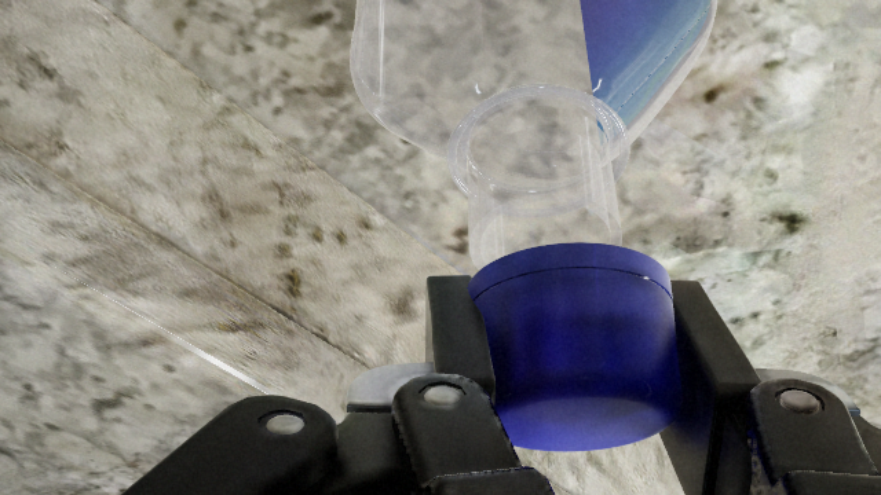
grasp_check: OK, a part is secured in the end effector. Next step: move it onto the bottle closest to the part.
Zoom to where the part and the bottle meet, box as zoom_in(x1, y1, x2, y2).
zoom_in(350, 55, 790, 495)
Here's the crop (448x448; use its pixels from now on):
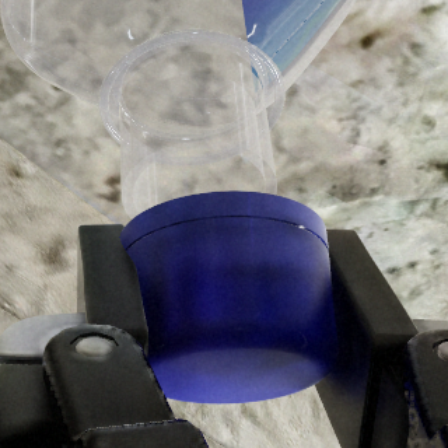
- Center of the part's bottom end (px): [221, 238]
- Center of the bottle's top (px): [198, 194]
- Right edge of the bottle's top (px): [278, 186]
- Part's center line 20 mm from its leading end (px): [230, 364]
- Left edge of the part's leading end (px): [119, 245]
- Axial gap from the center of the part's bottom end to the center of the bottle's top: 12 mm
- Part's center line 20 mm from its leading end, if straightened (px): [232, 351]
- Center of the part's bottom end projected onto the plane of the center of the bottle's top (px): [215, 177]
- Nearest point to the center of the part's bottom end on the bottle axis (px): [204, 254]

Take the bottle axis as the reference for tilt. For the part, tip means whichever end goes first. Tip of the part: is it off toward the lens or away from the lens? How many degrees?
Toward the lens, 12°

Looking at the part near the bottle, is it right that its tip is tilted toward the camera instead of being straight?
Yes

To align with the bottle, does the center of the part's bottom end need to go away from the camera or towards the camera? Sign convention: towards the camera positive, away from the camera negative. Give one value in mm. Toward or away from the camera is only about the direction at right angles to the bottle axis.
-4

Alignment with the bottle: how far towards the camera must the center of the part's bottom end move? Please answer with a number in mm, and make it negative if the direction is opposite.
-4
